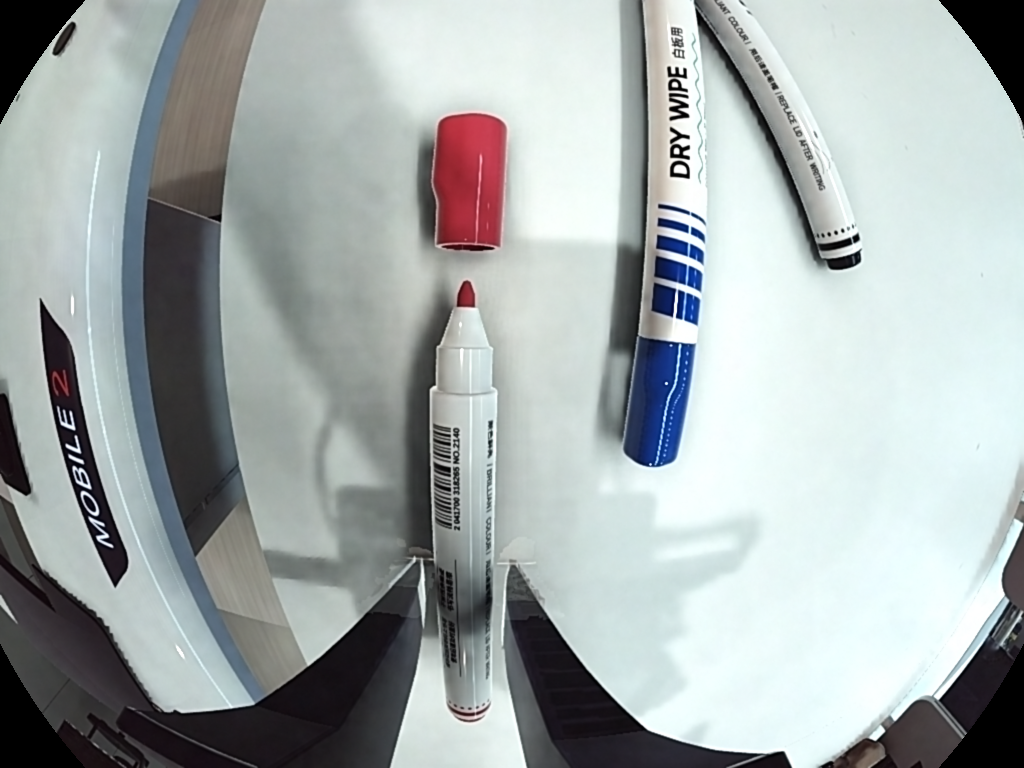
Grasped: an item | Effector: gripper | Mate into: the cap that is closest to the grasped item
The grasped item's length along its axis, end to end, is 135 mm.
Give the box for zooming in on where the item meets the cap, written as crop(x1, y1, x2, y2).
crop(360, 190, 570, 400)
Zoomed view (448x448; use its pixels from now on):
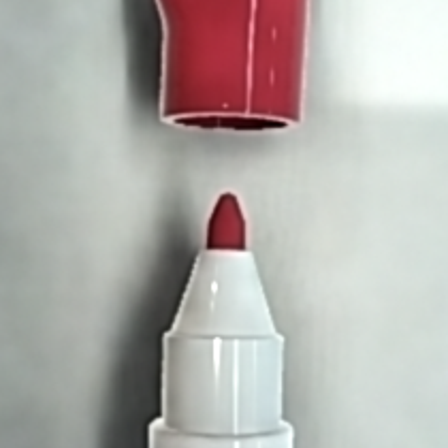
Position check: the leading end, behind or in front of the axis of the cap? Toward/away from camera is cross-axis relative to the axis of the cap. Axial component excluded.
in front
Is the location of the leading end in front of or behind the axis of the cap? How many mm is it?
in front, 4.7 mm
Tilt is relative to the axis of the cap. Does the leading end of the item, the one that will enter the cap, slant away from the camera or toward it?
away
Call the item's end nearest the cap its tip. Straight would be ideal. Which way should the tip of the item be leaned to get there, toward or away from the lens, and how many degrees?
Toward the lens, 4°
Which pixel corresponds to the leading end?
(228, 192)
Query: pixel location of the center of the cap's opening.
(230, 122)
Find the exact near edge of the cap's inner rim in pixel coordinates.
(231, 115)
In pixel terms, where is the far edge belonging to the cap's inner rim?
(230, 128)
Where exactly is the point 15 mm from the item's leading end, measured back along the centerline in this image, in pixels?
(223, 340)
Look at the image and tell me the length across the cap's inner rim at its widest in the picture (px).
115 px
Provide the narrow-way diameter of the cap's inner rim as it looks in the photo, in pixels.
13 px
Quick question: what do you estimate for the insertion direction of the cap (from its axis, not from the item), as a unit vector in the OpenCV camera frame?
[0.05, -0.97, -0.22]
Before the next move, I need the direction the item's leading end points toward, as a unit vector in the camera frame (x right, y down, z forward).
[0.04, -0.99, -0.15]
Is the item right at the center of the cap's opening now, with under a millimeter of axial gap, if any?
no
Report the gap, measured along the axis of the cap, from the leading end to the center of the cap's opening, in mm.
7.7 mm
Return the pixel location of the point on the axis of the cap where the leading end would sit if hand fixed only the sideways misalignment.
(227, 193)
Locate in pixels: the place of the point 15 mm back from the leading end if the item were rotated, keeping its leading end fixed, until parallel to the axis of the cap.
(222, 339)
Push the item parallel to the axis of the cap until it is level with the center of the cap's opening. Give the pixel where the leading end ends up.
(231, 117)
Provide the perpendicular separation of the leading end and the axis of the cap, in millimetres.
4.7 mm
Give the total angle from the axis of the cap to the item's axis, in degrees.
4°
